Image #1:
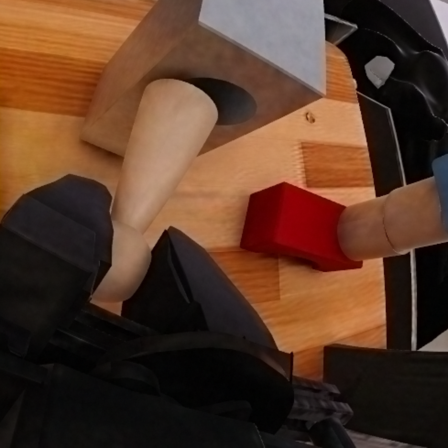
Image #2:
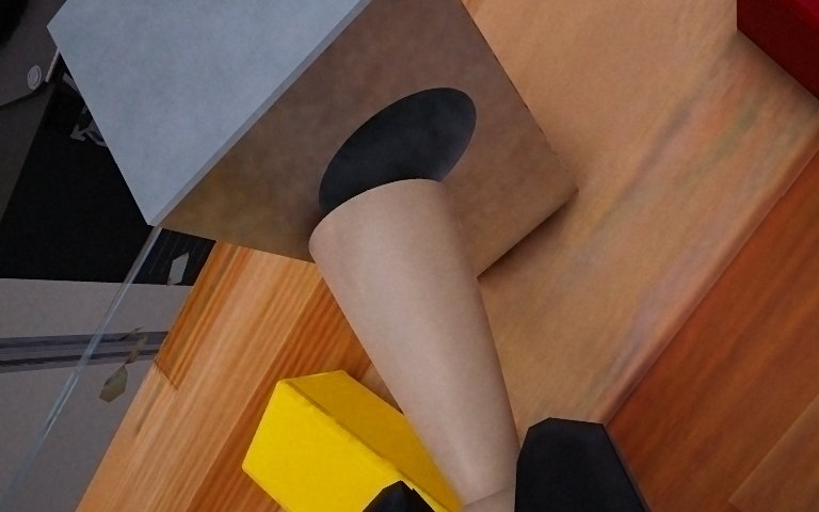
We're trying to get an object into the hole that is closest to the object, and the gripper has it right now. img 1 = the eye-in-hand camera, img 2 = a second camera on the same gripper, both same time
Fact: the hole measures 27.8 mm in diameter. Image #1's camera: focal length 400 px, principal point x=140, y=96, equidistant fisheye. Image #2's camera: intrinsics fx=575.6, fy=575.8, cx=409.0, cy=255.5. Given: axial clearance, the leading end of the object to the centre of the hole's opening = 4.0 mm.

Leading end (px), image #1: x=180, y=106
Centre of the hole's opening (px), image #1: x=212, y=103
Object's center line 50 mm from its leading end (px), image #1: x=111, y=258
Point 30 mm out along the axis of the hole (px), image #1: x=193, y=196
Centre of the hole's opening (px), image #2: x=400, y=163
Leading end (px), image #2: x=381, y=225
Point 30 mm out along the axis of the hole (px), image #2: x=523, y=321
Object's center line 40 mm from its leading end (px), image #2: x=490, y=479
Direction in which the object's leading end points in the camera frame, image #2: [-0.37, -0.85, 0.38]
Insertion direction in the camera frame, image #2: [-0.54, -0.75, 0.37]
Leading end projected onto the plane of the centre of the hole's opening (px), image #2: x=368, y=206
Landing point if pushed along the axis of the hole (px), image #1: x=182, y=95
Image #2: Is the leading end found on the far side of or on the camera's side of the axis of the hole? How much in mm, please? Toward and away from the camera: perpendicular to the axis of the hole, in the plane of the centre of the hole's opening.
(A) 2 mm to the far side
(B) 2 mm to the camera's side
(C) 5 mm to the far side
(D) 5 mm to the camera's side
C
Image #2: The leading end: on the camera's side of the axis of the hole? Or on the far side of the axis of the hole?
Far side
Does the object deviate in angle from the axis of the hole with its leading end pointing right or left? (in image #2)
Right
